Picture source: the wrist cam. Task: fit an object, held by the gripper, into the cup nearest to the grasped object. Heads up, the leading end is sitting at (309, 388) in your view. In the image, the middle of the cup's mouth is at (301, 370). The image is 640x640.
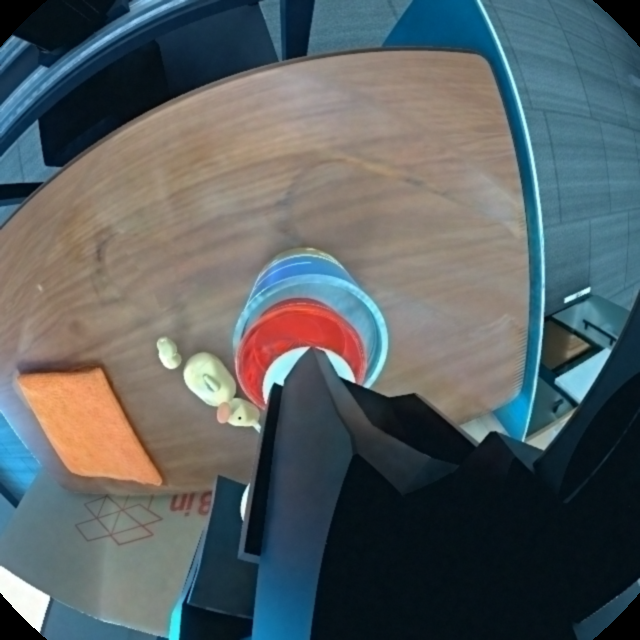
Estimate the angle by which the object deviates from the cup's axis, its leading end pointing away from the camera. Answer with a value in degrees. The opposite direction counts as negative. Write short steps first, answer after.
If it were straight, the object would be seen about 36° from end-on
It's seen about 30° from end-on
Its back end leans 36 - 30 = 6° closer to the camera, so its leading end points farther from the camera
Final answer: 6

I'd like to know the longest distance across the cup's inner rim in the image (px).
120 px

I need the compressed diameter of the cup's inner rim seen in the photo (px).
101 px

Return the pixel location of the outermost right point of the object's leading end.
(354, 383)

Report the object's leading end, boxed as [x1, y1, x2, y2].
[263, 346, 354, 425]

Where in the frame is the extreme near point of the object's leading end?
(305, 346)

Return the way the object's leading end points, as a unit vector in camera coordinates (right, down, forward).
[-0.08, -0.27, 0.96]

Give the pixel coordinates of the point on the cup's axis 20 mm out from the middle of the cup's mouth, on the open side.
(304, 406)

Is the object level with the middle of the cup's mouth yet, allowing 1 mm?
No

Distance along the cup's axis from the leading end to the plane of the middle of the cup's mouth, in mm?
11.9 mm

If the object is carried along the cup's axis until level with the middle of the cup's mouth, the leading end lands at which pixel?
(307, 368)

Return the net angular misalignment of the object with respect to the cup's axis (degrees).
7°
